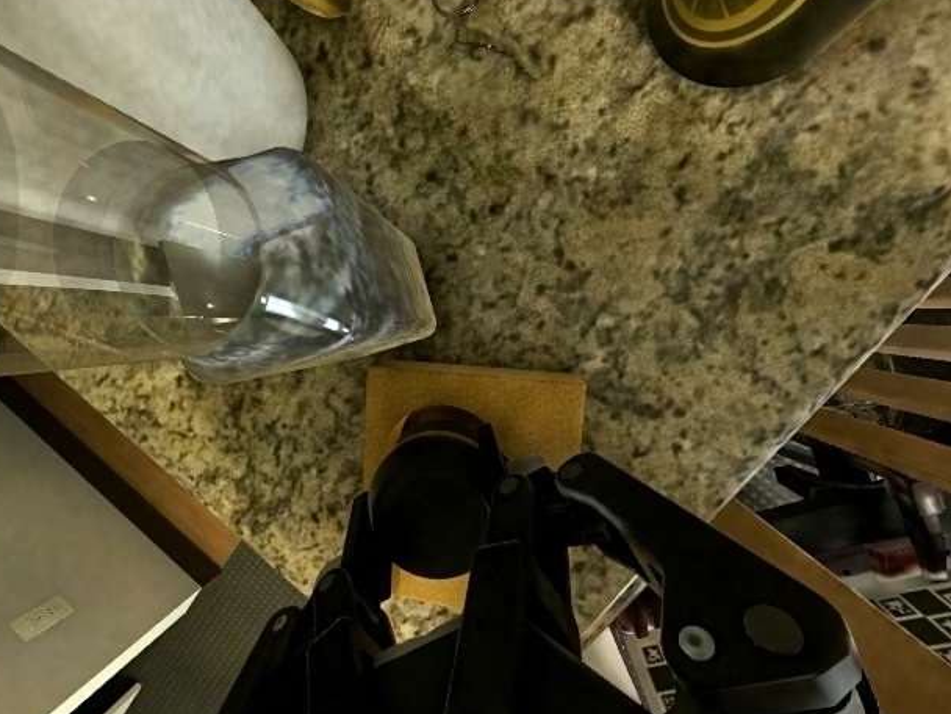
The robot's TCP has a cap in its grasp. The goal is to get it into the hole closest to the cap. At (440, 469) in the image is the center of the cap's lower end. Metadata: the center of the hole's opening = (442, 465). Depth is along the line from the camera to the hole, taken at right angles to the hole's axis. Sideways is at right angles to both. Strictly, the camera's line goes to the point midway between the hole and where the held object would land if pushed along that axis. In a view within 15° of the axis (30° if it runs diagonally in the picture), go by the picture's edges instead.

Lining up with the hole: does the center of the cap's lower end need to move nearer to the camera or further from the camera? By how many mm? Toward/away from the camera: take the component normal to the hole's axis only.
0 mm
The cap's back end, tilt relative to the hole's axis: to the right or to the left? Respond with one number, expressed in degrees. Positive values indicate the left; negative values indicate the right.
-9
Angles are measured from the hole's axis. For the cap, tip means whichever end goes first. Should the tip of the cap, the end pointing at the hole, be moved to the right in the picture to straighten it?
Yes
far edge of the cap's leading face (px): (418, 512)
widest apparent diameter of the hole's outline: 125 px
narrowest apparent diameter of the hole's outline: 115 px
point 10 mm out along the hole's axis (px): (438, 473)
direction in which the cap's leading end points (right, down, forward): [0.08, -0.16, 0.98]
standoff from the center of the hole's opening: 4 mm
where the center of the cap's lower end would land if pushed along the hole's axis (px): (442, 466)
